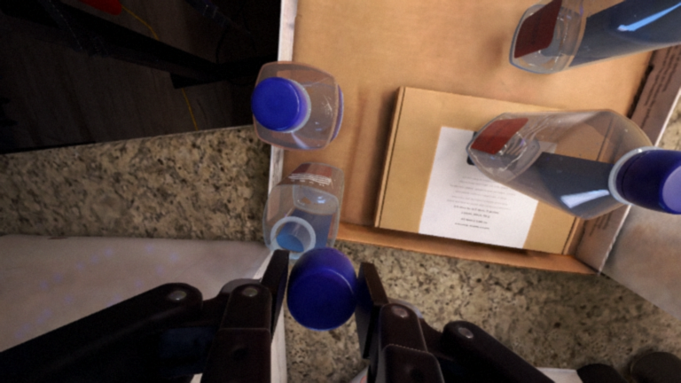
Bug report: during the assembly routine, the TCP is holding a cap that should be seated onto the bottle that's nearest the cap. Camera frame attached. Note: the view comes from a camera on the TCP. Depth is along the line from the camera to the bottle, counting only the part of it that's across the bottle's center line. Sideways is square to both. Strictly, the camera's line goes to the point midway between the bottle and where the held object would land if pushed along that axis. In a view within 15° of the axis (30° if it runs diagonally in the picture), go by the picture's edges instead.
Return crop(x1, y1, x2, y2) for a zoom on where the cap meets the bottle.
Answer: crop(220, 150, 420, 350)
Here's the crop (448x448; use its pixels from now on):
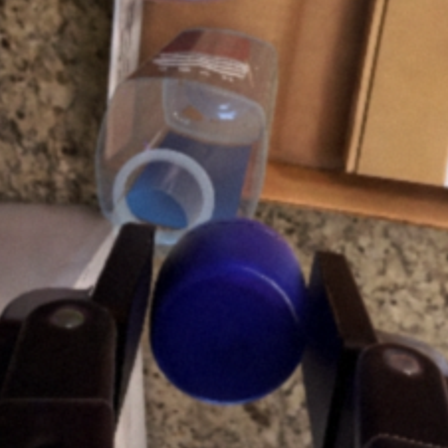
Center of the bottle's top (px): (149, 224)
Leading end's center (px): (231, 280)
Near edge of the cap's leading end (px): (255, 218)
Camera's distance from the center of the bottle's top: 18.9 cm
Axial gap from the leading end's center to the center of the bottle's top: 46 mm
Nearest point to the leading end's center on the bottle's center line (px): (100, 320)
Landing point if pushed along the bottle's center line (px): (249, 192)
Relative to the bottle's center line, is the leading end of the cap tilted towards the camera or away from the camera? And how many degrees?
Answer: 5.5 deg away
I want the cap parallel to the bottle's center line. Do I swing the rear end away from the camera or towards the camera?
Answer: Away
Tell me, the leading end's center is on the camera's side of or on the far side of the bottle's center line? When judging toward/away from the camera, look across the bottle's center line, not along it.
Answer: Camera's side
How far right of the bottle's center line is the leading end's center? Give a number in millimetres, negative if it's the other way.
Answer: +24
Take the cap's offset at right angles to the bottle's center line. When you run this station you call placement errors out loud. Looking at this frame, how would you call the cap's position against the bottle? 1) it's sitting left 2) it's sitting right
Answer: 2
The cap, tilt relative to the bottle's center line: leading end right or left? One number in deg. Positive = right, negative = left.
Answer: -2.8
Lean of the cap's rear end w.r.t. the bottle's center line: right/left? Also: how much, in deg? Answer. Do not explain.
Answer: 2.8 deg right
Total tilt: 6.2 deg
